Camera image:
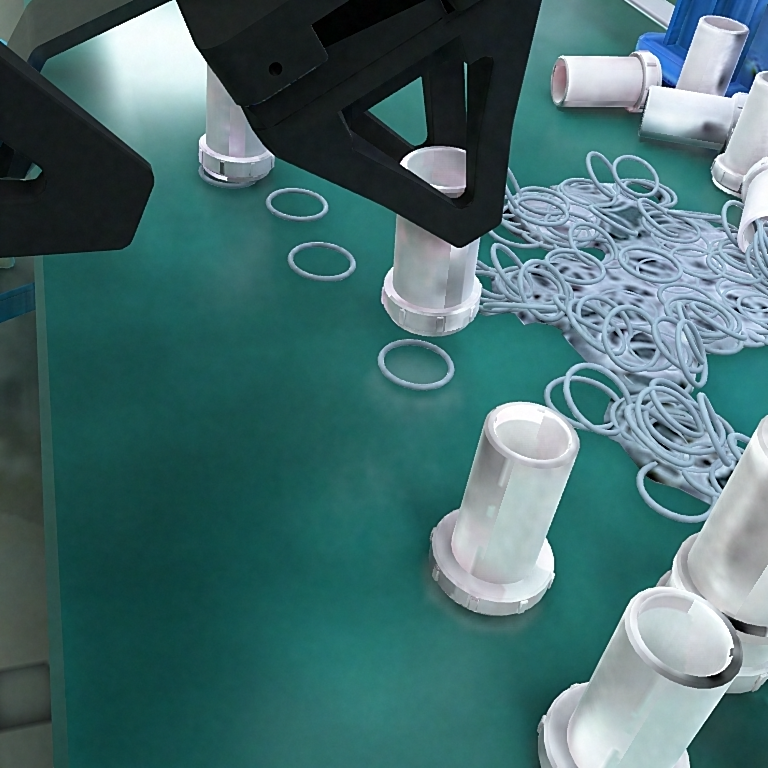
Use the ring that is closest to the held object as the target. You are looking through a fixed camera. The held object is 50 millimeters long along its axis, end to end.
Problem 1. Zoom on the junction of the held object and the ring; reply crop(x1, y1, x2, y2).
crop(280, 100, 660, 480)
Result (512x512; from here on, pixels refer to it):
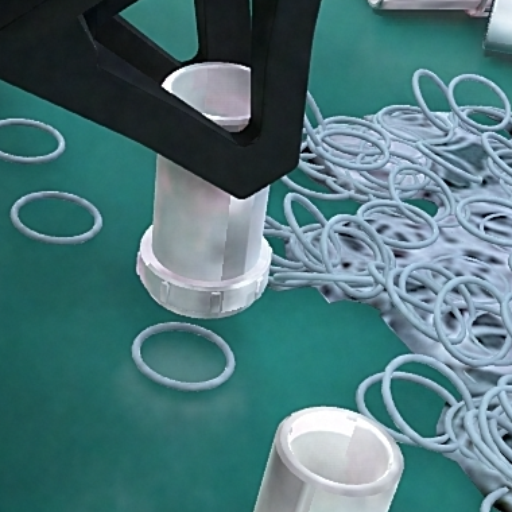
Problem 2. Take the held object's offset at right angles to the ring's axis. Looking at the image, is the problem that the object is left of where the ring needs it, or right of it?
It's right of it.
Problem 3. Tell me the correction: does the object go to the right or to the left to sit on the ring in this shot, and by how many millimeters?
To the left, 0.9 millimeters
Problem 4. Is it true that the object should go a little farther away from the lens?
No
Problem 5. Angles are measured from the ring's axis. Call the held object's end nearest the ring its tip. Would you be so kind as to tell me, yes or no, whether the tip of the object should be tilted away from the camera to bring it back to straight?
No
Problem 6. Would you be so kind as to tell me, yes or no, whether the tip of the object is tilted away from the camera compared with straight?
Yes
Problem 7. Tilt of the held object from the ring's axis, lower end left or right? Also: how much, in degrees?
Right, 5°
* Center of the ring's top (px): (184, 353)
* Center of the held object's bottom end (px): (202, 284)
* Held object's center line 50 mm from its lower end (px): (221, 92)
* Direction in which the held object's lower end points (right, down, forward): [-0.04, 0.73, 0.68]
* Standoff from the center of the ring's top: 12.0 mm
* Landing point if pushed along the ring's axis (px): (193, 324)
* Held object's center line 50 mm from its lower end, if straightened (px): (243, 86)
